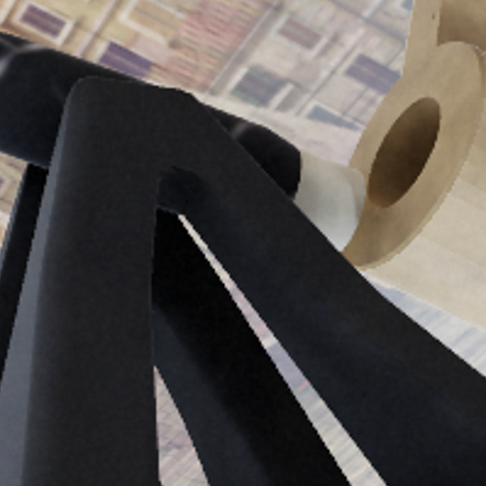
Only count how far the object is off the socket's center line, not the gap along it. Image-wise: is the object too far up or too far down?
Too far down
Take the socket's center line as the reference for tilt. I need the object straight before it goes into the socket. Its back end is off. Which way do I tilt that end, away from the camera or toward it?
Away from the camera.
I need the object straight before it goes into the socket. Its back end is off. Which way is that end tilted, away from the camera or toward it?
Toward the camera.
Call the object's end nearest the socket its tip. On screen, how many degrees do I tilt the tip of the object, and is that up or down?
6.3°, down
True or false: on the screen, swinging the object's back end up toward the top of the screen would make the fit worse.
False
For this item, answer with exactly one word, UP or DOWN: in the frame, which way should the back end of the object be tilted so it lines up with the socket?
UP
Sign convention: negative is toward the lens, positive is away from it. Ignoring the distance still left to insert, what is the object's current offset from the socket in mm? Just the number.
1.9
